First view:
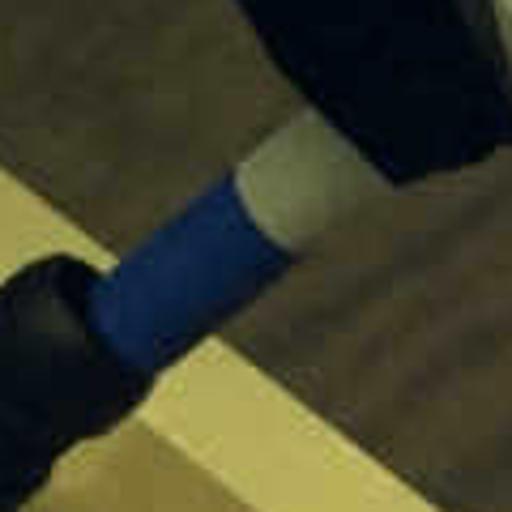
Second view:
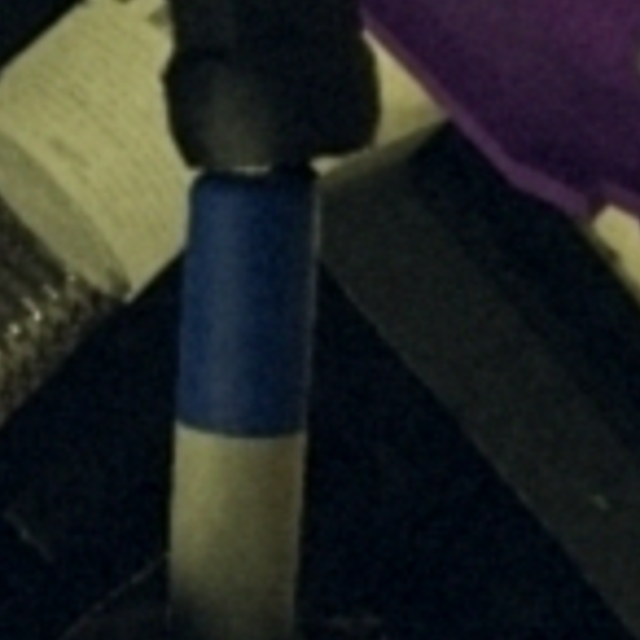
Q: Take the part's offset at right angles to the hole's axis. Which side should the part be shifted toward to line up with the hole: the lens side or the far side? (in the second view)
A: the lens side
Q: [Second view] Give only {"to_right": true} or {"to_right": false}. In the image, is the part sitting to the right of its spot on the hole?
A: {"to_right": false}
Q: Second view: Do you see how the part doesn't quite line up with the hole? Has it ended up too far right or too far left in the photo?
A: It's ended up too far left.
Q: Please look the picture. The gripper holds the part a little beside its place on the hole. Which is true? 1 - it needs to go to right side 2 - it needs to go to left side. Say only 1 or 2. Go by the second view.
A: 1
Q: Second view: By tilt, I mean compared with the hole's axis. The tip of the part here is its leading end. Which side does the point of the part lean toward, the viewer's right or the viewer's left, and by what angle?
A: The viewer's right, 10°
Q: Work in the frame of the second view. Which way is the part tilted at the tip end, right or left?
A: Right
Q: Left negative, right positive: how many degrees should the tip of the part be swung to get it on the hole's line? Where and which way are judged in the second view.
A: -10°
